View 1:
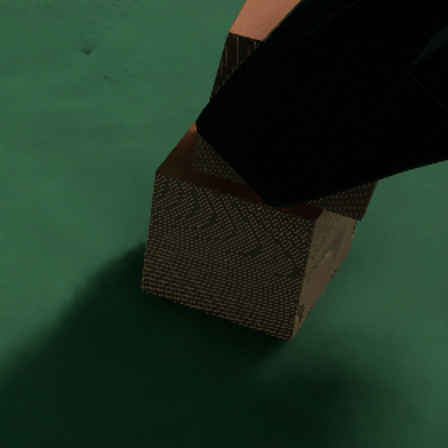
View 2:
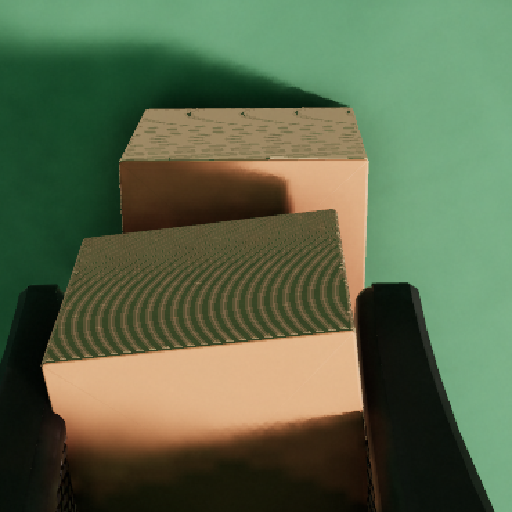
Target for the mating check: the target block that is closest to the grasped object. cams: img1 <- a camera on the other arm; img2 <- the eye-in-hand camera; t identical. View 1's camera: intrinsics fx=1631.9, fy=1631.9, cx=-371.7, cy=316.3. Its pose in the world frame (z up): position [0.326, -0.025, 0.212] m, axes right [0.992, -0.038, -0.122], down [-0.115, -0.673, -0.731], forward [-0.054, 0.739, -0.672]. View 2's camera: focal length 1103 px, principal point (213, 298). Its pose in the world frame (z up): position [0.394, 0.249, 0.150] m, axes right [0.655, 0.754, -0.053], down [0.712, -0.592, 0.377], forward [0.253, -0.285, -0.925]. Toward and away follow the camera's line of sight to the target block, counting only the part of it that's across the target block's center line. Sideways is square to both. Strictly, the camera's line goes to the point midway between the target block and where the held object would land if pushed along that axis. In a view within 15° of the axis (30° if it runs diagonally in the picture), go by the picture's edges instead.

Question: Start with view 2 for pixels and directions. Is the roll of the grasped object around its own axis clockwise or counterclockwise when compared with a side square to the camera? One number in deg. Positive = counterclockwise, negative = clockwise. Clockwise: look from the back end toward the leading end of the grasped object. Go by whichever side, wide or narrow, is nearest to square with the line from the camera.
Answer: 10.9
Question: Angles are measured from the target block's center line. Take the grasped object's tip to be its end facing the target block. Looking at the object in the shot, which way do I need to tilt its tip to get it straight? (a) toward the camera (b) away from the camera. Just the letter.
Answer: b
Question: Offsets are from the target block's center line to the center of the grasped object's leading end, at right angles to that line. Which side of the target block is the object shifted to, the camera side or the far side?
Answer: The far side, 6 mm.
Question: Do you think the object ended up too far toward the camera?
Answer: No
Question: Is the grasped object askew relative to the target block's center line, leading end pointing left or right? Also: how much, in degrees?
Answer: left, 1.3°
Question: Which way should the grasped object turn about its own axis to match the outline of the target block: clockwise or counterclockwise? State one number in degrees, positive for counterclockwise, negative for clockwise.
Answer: -6.8
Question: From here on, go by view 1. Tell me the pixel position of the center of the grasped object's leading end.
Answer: (297, 145)
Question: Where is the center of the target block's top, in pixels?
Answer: (266, 150)
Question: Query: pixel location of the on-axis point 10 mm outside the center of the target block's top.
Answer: (274, 105)
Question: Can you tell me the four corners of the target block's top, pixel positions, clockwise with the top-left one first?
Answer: (222, 84), (379, 128), (316, 222), (153, 171)
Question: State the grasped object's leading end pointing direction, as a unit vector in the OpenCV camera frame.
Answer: [0.04, 0.70, 0.71]
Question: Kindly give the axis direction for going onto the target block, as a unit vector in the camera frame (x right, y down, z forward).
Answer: [0.12, 0.73, 0.67]
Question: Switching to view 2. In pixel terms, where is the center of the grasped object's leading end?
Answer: (225, 329)
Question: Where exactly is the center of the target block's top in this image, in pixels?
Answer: (243, 272)
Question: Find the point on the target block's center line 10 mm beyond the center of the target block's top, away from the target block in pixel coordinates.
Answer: (241, 302)
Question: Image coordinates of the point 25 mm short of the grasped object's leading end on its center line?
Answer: (218, 445)
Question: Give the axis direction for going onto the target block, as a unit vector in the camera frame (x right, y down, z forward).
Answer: [0.05, -0.38, 0.92]
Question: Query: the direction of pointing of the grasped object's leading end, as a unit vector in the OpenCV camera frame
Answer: [0.04, -0.47, 0.88]
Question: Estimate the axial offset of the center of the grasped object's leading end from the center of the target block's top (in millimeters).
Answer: 5 mm
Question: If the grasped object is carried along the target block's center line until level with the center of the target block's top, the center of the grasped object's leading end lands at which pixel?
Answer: (226, 315)
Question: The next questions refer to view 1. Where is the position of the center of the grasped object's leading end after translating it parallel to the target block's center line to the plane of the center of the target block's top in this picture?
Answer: (293, 166)
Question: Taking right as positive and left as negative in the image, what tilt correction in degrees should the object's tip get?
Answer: 5.6°
